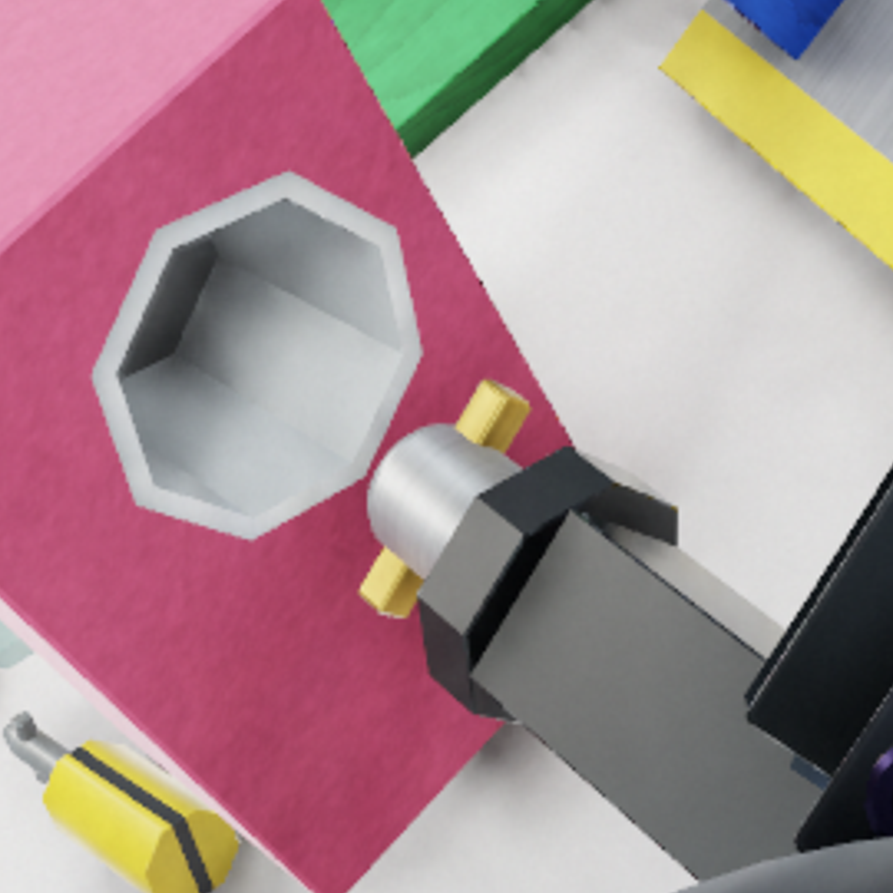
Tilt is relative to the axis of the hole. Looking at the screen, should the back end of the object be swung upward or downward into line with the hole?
upward
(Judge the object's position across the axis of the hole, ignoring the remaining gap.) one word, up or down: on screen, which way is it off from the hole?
down
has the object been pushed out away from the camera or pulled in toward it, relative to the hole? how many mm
pushed out away from the camera, 16.3 mm
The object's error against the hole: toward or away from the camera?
Away
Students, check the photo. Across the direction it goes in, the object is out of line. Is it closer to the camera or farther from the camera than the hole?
Farther
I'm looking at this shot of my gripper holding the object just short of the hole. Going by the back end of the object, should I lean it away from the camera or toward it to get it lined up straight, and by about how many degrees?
Toward the camera, 5°
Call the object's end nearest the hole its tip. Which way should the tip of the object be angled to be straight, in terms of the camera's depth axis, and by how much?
Away from the camera, 5°
